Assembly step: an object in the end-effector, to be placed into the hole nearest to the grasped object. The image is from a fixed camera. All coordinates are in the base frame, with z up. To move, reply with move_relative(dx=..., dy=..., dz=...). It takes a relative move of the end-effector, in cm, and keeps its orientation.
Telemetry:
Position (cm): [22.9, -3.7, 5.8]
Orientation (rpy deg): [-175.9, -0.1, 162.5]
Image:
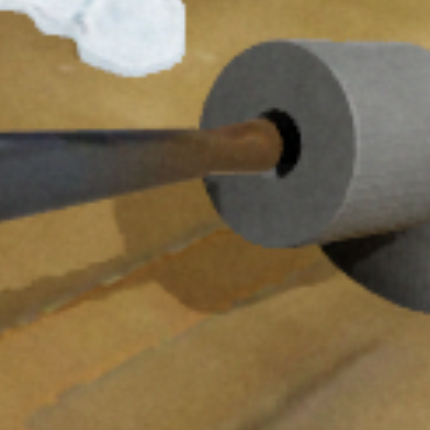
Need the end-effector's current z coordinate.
5.8
